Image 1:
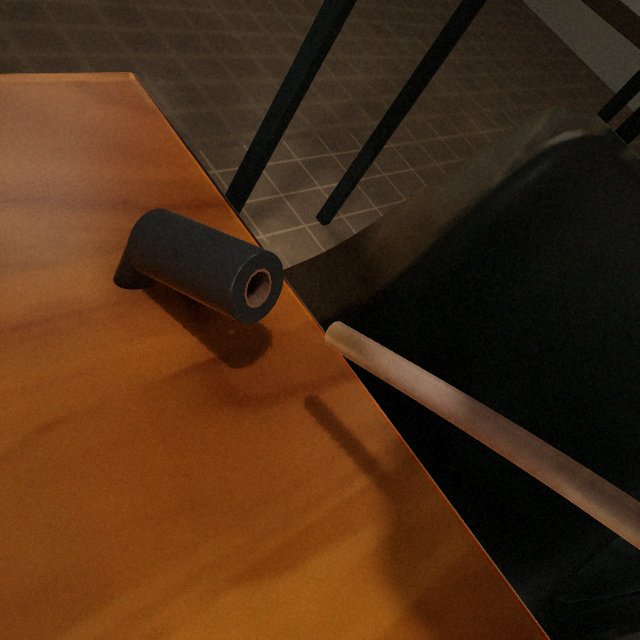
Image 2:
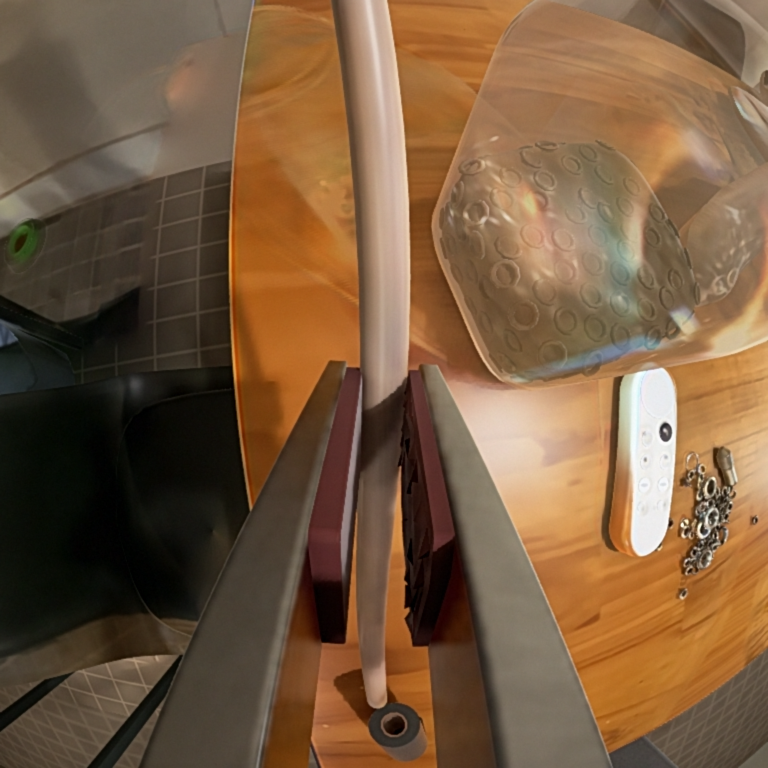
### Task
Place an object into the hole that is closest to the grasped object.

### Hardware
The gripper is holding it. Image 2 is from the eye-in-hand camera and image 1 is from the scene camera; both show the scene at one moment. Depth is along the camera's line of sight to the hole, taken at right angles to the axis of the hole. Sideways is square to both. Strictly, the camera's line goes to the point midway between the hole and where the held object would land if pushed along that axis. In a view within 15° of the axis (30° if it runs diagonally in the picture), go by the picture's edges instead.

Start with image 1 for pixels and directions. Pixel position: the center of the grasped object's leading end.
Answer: (333, 333)
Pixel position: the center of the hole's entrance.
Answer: (258, 288)
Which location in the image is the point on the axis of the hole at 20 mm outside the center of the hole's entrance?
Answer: (303, 309)
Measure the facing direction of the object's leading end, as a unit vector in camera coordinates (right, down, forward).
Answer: [-0.68, -0.38, 0.63]
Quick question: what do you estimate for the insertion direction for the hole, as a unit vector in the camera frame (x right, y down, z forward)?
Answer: [-0.77, -0.36, 0.52]
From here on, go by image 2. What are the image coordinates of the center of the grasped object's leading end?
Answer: (377, 699)
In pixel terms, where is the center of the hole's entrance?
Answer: (394, 724)
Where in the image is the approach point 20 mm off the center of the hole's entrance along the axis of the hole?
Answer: (388, 715)
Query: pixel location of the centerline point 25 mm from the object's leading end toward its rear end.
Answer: (375, 682)
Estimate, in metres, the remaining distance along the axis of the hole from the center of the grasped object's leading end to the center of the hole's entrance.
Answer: 0.0309 m
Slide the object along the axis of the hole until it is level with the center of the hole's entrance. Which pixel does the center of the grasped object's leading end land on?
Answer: (387, 716)
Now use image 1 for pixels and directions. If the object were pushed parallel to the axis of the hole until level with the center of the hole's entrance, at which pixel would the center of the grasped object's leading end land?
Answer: (262, 300)
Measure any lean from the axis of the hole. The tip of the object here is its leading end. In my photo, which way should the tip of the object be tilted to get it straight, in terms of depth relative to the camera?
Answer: Toward the camera
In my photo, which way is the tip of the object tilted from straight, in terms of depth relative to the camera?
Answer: Away from the camera
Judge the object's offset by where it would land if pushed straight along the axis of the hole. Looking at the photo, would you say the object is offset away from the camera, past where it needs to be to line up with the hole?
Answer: Yes
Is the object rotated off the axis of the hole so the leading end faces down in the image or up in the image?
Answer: up
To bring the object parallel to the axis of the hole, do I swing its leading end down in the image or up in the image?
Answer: down
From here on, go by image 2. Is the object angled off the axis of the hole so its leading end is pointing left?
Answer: yes
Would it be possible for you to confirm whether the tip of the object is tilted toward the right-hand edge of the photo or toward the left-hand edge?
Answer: It is tilted toward the left-hand edge.
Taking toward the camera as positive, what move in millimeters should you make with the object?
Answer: 6.0 mm
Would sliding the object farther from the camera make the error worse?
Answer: Yes
